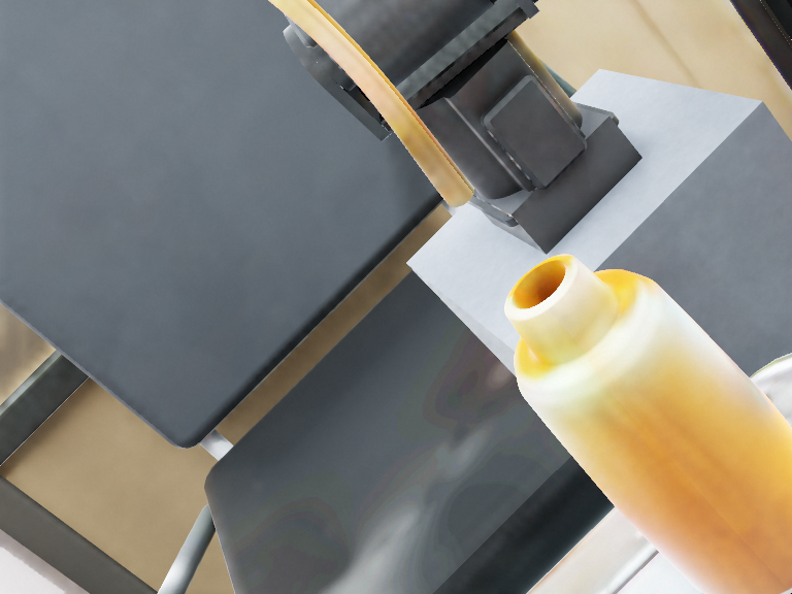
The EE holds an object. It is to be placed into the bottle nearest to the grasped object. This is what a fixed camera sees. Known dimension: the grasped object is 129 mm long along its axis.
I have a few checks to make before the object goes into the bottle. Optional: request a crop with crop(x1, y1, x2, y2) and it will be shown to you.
crop(320, 10, 620, 310)
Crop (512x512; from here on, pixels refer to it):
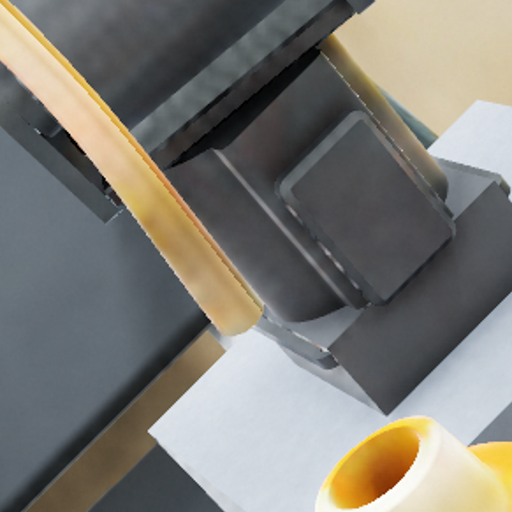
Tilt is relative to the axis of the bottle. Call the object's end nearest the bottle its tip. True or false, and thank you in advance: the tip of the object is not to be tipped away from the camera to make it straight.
True
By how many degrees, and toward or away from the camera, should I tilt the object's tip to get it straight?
9 degrees, toward the camera.
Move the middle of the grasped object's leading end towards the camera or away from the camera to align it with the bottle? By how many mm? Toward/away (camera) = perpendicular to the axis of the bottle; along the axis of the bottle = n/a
towards, 3 mm
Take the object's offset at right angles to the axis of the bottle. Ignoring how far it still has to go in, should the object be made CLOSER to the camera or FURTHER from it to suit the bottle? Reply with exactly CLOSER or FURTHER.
CLOSER
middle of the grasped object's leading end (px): [245, 321]
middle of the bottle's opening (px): [374, 468]
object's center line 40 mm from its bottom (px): [45, 110]
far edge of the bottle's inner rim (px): [356, 449]
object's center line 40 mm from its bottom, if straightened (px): [39, 93]
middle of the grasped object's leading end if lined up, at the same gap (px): [247, 329]
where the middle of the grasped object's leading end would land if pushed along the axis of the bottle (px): [370, 459]
